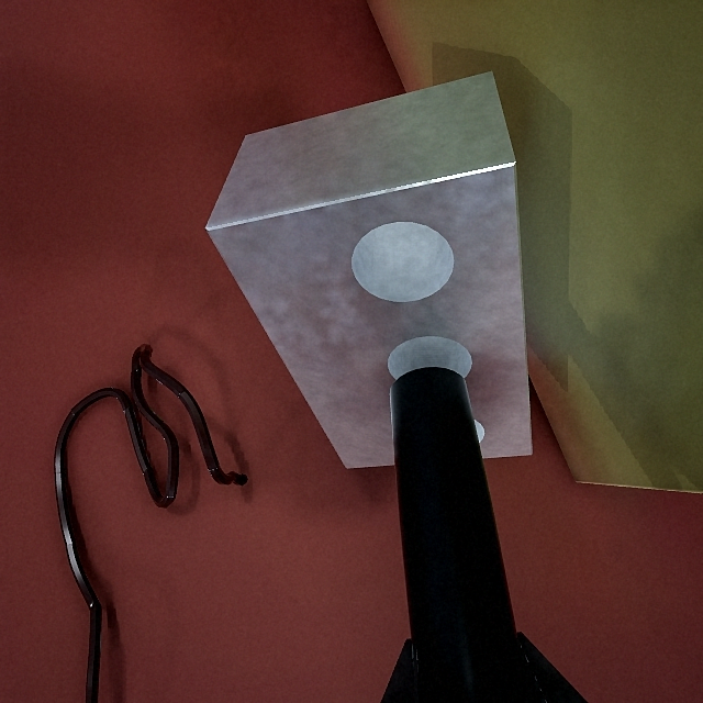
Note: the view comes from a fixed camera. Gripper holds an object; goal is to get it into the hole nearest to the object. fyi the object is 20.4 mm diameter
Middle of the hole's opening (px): (429, 364)
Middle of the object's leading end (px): (427, 387)
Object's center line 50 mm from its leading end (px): (458, 598)
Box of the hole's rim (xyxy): [387, 336, 472, 389]
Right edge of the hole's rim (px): (472, 363)
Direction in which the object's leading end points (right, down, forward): [-0.04, -0.80, 0.60]
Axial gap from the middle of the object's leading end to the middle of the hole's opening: 5.0 mm
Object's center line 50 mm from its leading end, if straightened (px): (432, 592)
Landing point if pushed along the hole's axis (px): (426, 371)
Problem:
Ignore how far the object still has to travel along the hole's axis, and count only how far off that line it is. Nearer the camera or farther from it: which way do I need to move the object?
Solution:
Nearer the camera.
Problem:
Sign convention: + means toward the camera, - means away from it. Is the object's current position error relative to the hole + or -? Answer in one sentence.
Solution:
The error is -.
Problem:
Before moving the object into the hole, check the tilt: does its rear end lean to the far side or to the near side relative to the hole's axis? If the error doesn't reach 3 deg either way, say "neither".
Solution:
Far side
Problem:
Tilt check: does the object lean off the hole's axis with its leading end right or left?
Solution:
Left
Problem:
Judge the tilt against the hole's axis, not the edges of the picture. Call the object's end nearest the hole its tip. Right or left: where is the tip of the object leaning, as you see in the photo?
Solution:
left
